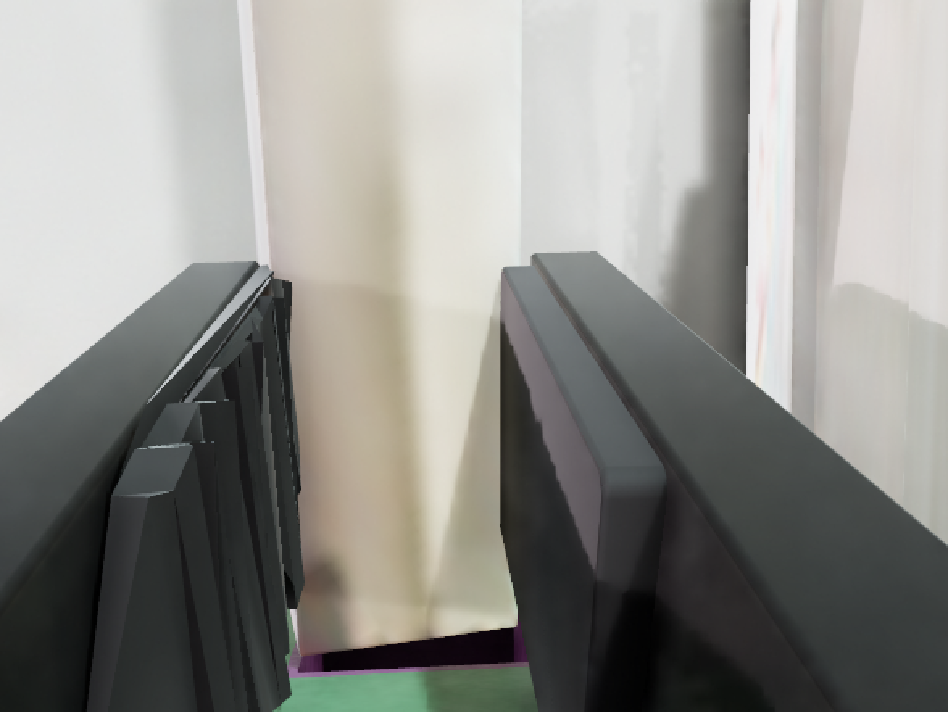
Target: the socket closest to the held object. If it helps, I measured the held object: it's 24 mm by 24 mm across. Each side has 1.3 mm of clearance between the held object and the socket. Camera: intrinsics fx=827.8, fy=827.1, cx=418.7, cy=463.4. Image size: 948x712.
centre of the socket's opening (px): (419, 628)
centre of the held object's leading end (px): (389, 595)
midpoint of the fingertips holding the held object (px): (399, 399)
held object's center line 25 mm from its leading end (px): (381, 391)
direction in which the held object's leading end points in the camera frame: [0.03, 0.96, 0.28]
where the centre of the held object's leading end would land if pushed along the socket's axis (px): (391, 631)
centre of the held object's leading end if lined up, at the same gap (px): (417, 593)
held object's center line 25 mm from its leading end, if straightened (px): (380, 387)

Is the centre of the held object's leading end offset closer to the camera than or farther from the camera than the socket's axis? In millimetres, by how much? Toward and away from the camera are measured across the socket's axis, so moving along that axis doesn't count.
0.7 mm closer

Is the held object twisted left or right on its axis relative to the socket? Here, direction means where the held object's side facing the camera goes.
right

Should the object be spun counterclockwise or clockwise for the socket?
Clockwise

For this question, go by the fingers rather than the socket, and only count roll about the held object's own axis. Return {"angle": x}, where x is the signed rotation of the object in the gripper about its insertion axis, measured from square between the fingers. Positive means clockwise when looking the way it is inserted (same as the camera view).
{"angle": -13}

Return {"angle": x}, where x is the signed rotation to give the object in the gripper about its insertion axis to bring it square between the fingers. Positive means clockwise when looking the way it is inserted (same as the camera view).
{"angle": 13}

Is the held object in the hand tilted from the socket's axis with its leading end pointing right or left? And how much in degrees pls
0°

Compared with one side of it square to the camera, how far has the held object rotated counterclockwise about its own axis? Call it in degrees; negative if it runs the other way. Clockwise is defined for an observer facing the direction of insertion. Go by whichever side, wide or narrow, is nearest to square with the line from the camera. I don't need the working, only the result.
+11

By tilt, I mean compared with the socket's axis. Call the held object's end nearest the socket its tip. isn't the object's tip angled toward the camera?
no

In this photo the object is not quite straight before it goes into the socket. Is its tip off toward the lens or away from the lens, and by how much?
Away from the lens, 10°
